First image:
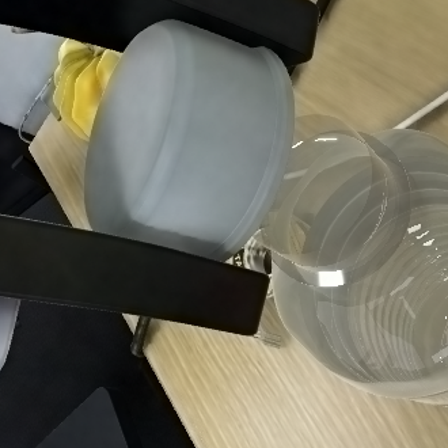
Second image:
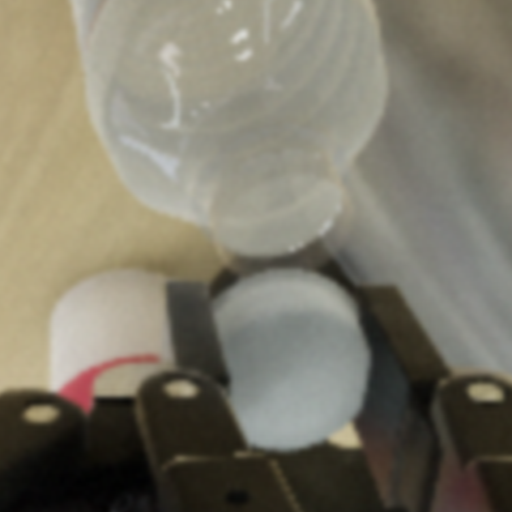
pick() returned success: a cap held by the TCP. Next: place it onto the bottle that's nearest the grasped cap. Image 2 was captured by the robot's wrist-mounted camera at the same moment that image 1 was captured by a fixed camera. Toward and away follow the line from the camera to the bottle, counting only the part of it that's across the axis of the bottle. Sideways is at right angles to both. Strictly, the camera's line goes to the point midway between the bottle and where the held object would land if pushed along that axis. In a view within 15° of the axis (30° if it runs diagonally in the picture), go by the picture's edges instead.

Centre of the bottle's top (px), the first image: [320, 197]
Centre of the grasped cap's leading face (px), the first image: [216, 154]
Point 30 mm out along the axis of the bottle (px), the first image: [215, 119]
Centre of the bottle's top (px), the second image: [275, 206]
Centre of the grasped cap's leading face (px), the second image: [278, 347]
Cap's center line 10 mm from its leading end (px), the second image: [287, 377]
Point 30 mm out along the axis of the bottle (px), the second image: [313, 317]
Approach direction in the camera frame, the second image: [-0.10, -0.76, 0.64]
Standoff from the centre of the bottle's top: 32.4 mm
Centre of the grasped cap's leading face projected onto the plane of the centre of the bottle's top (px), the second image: [242, 226]
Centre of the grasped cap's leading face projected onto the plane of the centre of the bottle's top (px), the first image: [332, 233]
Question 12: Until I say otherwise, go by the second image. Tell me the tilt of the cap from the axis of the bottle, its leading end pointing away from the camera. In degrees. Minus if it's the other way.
+19
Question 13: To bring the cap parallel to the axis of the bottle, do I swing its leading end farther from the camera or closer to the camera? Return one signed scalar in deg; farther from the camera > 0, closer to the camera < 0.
-19
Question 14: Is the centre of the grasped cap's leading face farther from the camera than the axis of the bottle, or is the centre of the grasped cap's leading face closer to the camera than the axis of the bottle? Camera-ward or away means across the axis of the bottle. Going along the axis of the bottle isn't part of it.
Farther
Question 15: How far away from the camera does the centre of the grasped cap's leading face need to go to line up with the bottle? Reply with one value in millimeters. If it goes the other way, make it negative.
-1.9
